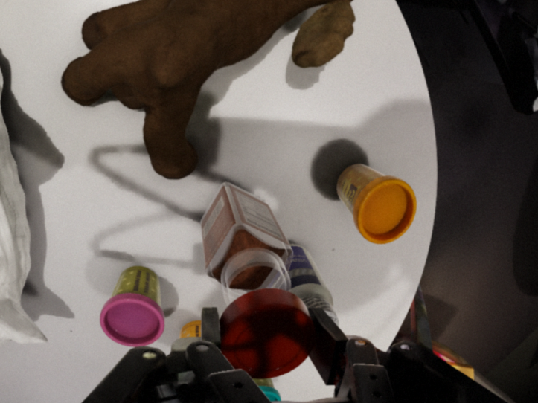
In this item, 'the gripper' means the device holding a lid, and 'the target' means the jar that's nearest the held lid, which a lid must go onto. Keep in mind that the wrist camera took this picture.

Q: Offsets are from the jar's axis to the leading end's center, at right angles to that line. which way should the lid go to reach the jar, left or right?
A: right

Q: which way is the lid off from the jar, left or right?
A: left

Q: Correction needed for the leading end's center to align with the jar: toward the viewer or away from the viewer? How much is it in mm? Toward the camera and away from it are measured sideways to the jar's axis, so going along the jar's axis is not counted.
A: away, 3.3 mm

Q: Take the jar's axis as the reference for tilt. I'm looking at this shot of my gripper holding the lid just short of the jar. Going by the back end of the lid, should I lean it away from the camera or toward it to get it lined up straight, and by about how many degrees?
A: Away from the camera, 5°

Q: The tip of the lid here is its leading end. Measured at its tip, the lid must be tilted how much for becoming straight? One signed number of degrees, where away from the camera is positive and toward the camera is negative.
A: -5°

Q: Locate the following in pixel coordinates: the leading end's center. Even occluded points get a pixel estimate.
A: [264, 327]

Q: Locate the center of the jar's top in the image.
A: [257, 291]

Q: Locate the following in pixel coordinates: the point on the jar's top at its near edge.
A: [249, 263]

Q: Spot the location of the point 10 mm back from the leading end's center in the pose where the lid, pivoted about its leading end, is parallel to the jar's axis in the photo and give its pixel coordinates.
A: [267, 342]

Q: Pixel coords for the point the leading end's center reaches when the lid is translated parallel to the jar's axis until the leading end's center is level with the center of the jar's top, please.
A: [253, 287]
